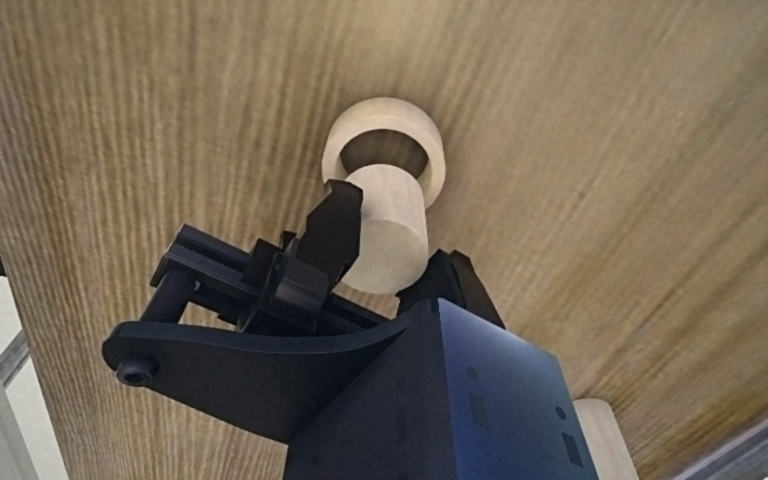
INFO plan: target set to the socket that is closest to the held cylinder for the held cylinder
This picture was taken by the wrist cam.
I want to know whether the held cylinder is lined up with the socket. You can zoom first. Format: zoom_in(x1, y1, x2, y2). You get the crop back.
zoom_in(280, 100, 480, 300)
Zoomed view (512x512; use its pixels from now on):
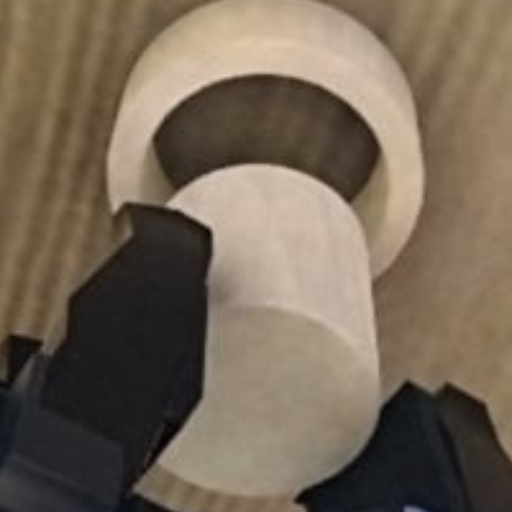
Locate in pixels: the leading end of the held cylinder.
(257, 260)
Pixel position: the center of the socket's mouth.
(264, 190)
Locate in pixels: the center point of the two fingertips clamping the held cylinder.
(257, 354)
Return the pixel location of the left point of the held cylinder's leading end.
(148, 255)
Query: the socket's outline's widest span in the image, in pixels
248 px
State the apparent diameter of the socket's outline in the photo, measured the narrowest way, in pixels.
215 px
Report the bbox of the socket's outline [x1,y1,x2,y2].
[140, 75, 388, 291]
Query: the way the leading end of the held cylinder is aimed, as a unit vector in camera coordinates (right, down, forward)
[0.01, -0.61, 0.79]
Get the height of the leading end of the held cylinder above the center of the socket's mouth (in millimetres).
2.5 mm
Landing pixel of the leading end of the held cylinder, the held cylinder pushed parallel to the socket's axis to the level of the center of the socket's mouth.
(258, 250)
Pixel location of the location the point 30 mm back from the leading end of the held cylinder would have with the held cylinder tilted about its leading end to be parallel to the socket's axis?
(249, 409)
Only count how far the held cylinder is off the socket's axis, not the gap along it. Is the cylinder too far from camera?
Yes
